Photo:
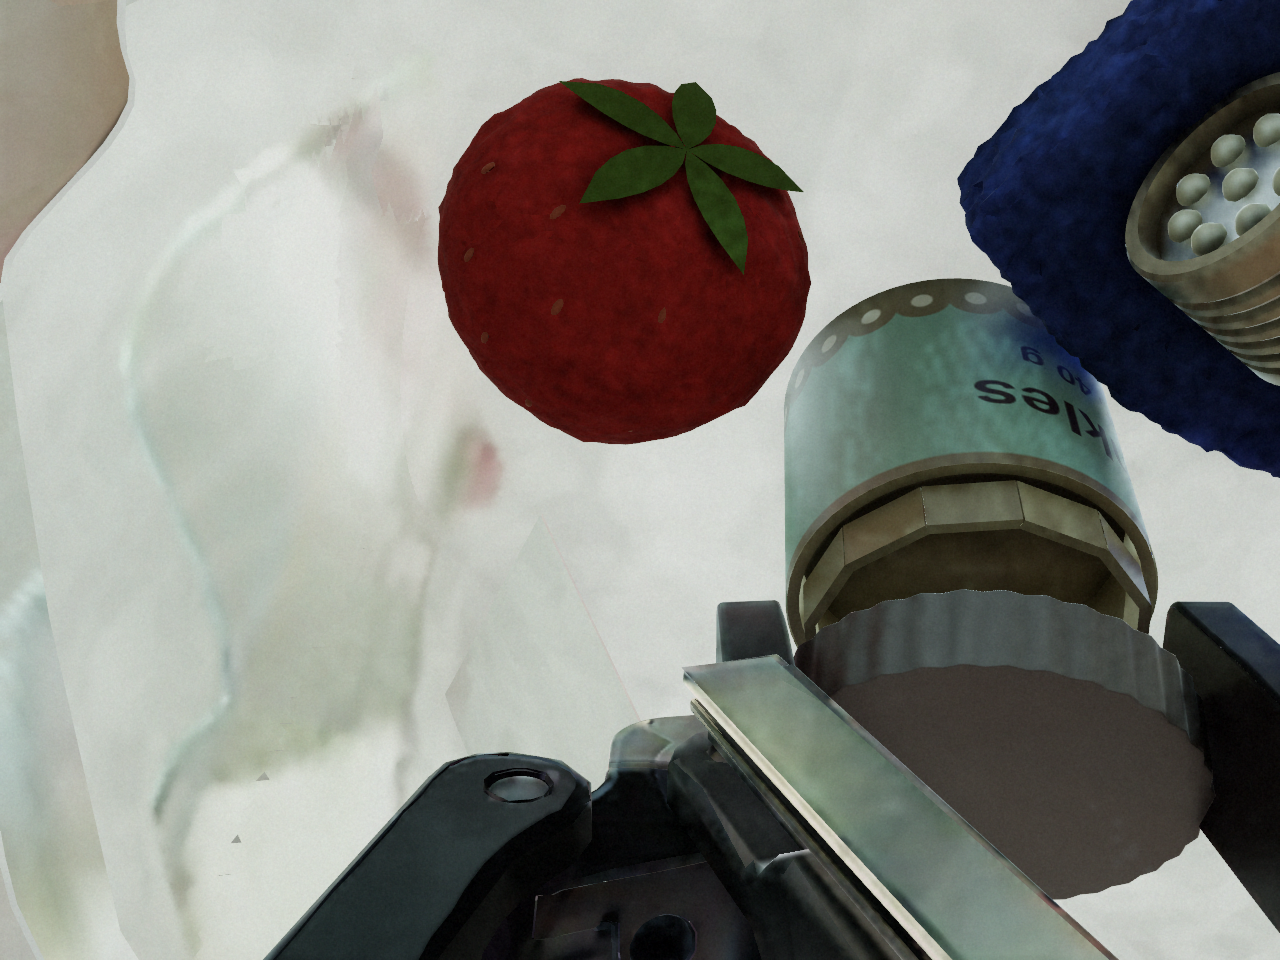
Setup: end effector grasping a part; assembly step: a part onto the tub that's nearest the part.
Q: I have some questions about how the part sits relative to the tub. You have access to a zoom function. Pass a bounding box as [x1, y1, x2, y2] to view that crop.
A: [610, 290, 1280, 960]
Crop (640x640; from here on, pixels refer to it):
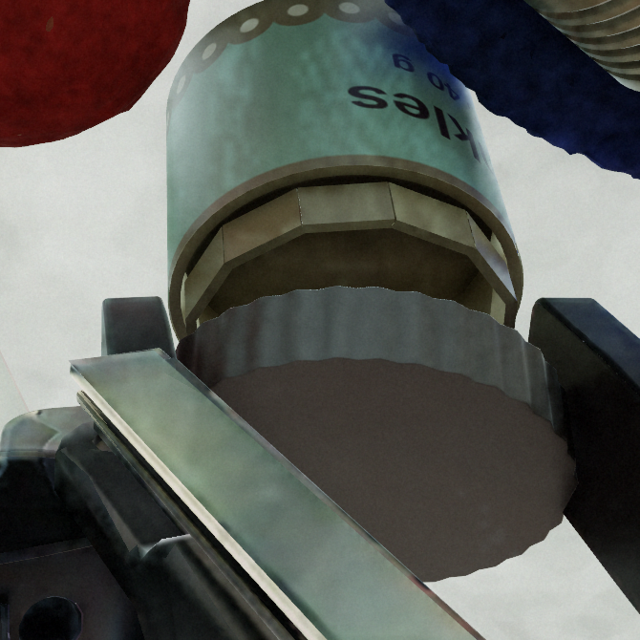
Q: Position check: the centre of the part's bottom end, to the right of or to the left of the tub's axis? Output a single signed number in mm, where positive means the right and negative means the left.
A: -0.7
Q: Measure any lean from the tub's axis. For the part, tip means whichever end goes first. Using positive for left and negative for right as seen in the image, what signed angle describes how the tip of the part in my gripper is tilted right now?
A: -5.9°
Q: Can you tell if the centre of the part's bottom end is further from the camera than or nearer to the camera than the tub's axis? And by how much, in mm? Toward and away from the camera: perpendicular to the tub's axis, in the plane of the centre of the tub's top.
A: Nearer, 2.0 mm
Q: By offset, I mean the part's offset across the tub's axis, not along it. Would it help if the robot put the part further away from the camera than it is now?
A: Yes
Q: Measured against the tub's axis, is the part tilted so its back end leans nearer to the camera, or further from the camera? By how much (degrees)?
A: Further, 5.0°
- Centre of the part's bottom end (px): (353, 414)
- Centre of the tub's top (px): (348, 342)
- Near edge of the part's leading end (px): (332, 285)
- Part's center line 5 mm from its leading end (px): (353, 449)
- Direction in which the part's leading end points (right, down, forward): [0.15, -0.72, 0.68]
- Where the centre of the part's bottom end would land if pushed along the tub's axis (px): (341, 332)
